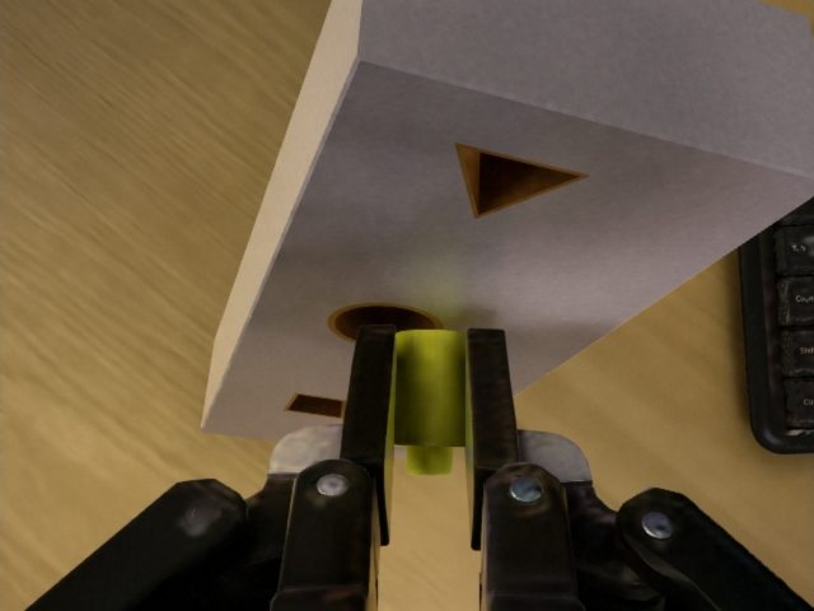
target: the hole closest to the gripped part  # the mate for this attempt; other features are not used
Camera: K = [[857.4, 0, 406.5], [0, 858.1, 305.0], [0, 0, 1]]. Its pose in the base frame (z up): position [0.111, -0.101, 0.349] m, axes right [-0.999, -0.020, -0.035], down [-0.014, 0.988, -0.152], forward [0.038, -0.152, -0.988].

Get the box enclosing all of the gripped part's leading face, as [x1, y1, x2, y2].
[395, 329, 468, 339]
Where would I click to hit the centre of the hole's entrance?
(385, 327)
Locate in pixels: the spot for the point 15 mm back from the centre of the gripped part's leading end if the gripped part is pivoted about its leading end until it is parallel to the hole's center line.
(428, 405)
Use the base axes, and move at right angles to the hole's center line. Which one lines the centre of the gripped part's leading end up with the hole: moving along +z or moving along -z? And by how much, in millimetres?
6.9 mm -z
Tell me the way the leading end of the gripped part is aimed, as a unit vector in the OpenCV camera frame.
[0.02, -0.98, 0.17]
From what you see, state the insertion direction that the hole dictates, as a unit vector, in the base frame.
[-0.03, -0.96, -0.27]
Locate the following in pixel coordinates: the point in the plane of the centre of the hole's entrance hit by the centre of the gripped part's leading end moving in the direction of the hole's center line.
(433, 315)
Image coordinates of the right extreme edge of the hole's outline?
(437, 330)
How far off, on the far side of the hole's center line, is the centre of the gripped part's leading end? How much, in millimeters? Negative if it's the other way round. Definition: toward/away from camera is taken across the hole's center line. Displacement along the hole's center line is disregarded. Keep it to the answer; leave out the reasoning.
-7.6
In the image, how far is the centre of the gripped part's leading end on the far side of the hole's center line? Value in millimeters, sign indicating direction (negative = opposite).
-7.6
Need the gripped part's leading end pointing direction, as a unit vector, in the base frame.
[0.00, -1.00, -0.02]
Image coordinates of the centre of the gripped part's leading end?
(432, 334)
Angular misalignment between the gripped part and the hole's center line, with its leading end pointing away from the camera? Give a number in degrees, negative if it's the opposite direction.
-14
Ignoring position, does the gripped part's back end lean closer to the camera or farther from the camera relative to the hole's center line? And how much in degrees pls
14 degrees farther
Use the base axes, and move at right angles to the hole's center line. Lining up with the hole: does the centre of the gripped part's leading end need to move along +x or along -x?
+x
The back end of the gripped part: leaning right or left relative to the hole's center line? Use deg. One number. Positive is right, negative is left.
2
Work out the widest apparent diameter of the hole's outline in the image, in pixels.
103
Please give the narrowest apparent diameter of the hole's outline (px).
40
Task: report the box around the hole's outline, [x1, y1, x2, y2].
[334, 306, 437, 346]
